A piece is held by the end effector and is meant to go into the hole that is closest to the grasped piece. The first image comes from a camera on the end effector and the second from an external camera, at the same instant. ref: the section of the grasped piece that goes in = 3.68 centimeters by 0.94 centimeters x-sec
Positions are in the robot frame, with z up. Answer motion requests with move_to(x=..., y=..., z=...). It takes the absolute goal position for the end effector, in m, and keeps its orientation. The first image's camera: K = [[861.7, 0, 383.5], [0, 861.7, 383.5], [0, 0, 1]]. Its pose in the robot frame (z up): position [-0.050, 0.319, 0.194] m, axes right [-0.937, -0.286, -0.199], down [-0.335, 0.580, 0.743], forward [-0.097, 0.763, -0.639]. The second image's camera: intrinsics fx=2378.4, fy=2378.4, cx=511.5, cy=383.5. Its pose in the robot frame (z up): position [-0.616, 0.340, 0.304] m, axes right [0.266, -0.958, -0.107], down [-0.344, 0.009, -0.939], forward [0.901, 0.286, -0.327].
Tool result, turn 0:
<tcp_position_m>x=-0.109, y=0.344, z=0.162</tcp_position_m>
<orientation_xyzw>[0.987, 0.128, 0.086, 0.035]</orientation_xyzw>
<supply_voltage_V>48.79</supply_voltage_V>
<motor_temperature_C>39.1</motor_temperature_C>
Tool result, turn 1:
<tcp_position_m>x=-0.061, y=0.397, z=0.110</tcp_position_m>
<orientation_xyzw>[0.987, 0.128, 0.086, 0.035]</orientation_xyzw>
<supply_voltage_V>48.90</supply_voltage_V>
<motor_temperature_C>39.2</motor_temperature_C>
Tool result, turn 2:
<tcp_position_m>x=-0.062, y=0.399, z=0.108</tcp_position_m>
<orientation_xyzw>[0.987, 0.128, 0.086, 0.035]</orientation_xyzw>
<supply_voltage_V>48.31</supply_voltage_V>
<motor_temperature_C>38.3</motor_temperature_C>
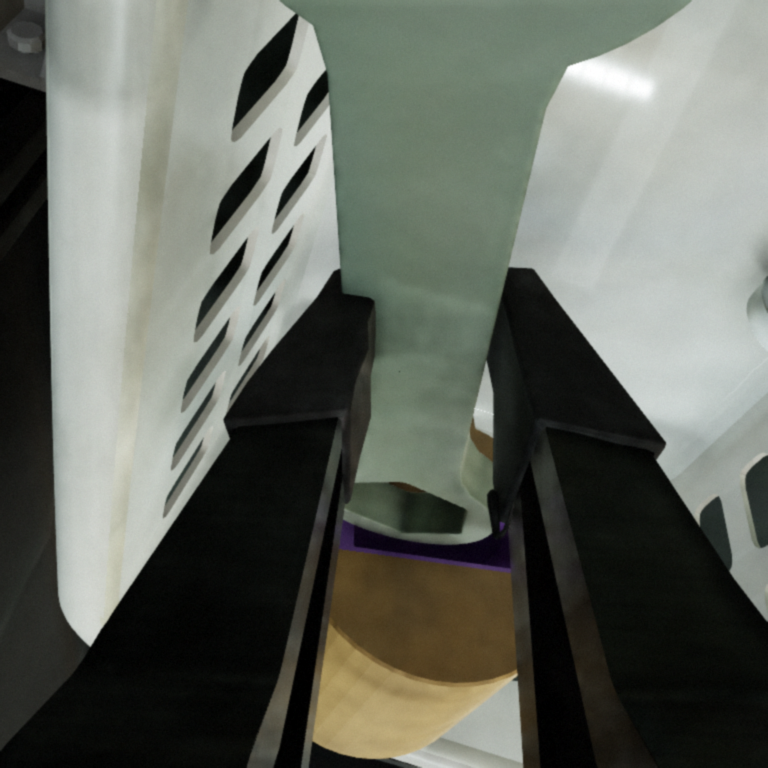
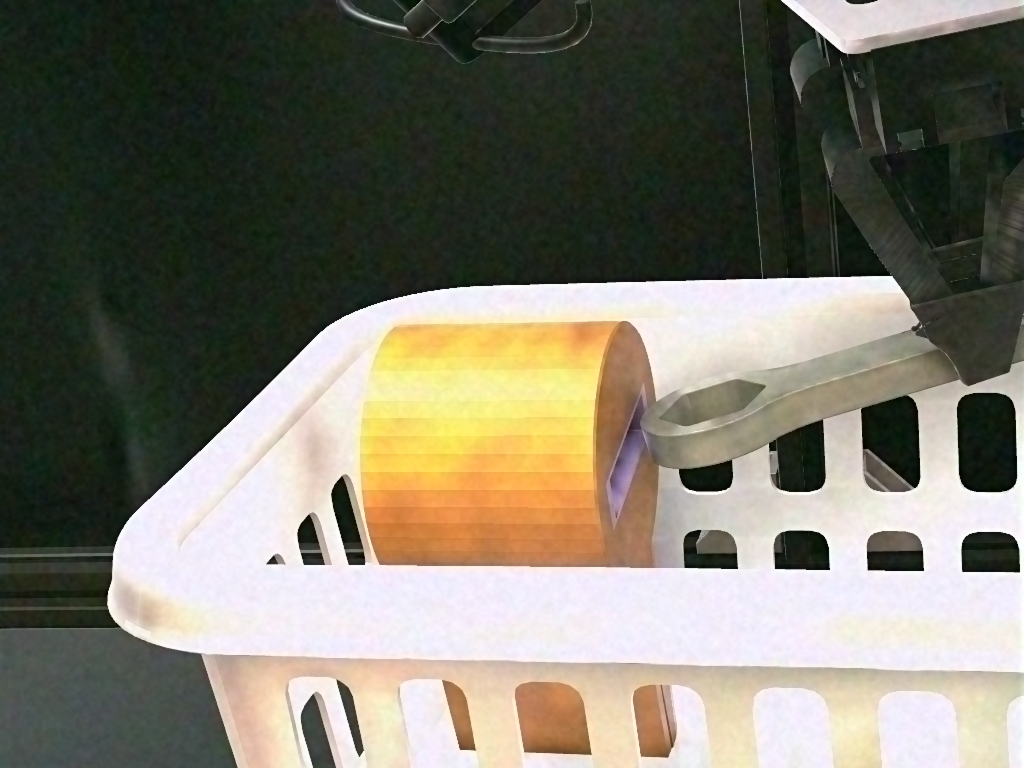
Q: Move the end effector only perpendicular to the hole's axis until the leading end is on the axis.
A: move_to(x=-0.071, y=0.399, z=0.108)
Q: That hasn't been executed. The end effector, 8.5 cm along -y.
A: move_to(x=-0.062, y=0.314, z=0.108)
